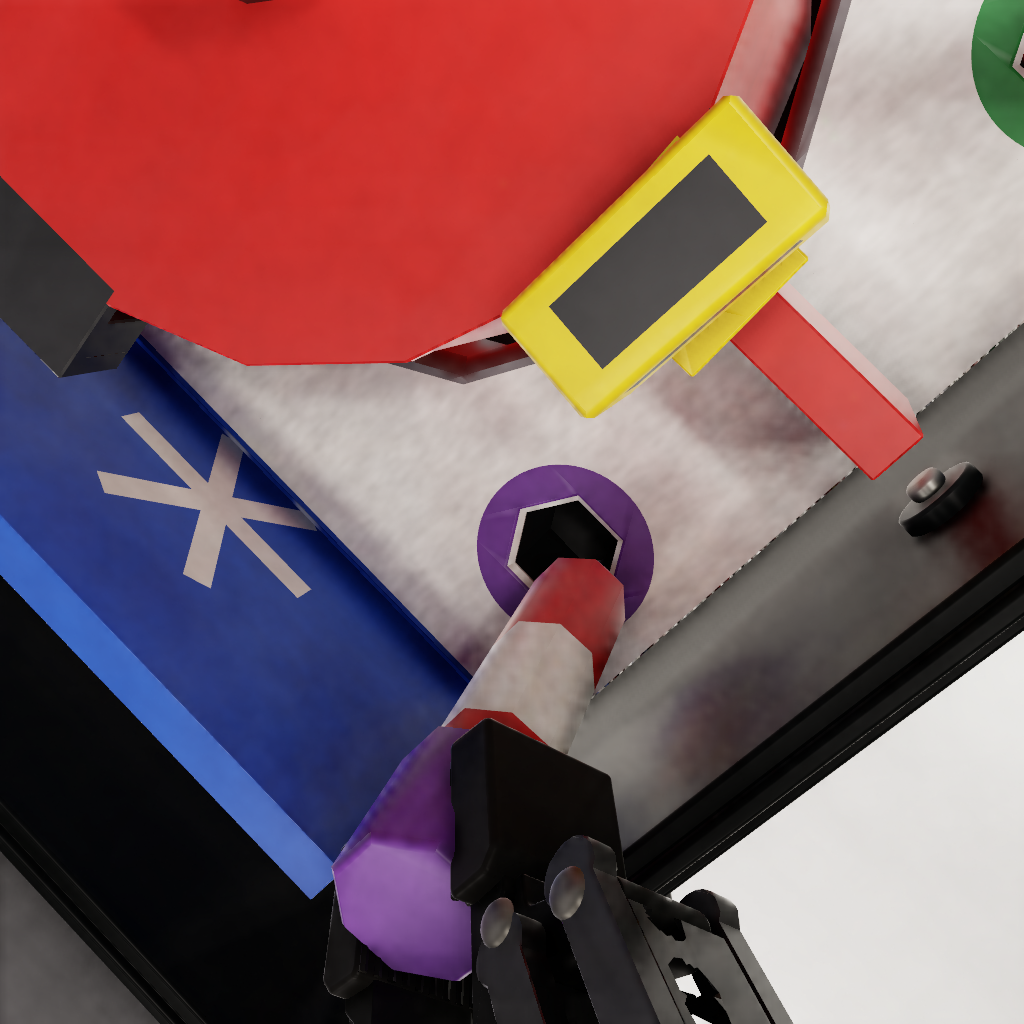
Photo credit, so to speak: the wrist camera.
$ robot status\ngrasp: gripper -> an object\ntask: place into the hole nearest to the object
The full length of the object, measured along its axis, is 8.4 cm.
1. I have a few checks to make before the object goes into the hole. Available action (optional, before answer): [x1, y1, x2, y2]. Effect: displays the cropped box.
[450, 420, 770, 740]
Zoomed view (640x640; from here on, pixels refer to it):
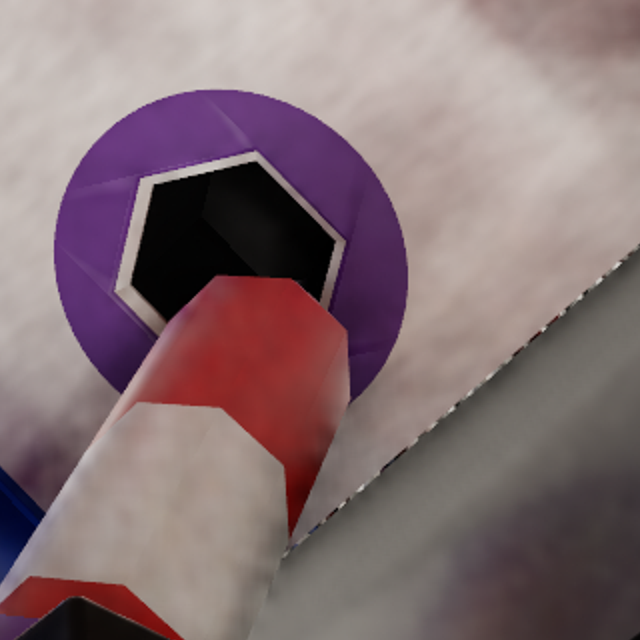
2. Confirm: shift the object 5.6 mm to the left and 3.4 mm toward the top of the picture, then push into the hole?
Not yet. Swing the object's rear end 8° toward the top of the picture, pivoting on its leading end. Then make that move, and slide it straight in.
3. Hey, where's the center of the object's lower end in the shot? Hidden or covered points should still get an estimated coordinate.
(283,314)
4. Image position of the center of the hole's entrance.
(226,269)
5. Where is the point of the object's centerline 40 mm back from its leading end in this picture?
(157,551)
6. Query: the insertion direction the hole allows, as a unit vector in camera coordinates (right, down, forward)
[0.30, -0.24, 0.93]
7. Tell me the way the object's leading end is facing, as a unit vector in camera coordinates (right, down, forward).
[0.30, -0.37, 0.88]
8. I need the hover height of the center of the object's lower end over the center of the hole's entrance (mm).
1.2 mm
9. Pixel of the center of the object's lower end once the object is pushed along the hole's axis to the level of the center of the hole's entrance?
(286,310)
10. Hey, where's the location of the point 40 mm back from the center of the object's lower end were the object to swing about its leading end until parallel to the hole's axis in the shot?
(157,479)
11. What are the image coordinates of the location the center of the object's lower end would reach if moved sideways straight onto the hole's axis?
(223,272)
